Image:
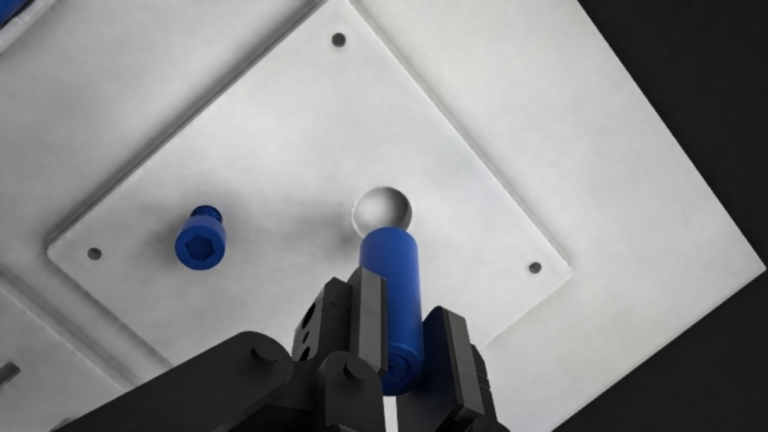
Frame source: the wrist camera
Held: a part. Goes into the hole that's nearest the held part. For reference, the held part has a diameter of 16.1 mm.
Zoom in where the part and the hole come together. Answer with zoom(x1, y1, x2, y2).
zoom(210, 110, 530, 430)
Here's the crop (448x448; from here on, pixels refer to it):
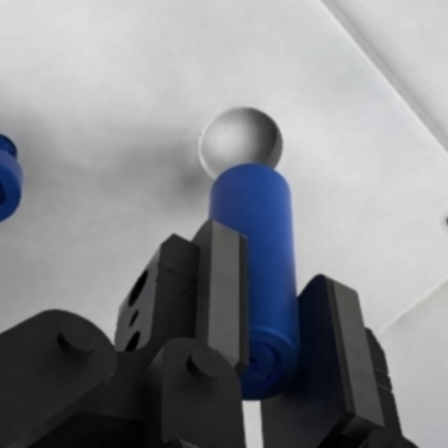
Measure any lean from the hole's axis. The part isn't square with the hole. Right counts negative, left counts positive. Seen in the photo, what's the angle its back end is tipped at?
10°
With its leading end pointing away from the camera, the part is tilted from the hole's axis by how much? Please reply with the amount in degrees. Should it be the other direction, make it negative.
-7
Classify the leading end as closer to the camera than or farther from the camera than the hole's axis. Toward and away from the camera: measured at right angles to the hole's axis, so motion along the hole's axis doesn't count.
farther
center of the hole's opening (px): [240, 147]
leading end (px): [250, 197]
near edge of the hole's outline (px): [228, 109]
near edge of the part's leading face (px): [238, 163]
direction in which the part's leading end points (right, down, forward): [0.01, -0.51, 0.86]
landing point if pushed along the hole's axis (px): [242, 172]
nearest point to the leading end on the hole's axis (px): [248, 170]
